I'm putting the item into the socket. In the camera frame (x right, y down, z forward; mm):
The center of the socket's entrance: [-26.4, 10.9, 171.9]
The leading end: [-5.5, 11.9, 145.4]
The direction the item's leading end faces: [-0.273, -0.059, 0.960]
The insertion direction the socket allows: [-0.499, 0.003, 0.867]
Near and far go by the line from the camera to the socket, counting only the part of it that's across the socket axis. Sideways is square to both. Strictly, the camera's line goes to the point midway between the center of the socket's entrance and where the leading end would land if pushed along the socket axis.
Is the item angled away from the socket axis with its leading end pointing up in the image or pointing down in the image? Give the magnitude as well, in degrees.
6 degrees up

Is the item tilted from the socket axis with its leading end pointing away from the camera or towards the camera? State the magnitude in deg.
13 degrees away

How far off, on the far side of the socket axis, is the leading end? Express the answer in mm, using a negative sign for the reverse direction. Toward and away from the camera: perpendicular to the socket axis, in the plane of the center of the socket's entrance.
+4.9

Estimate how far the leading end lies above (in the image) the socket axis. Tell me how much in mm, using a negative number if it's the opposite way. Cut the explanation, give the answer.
-0.3
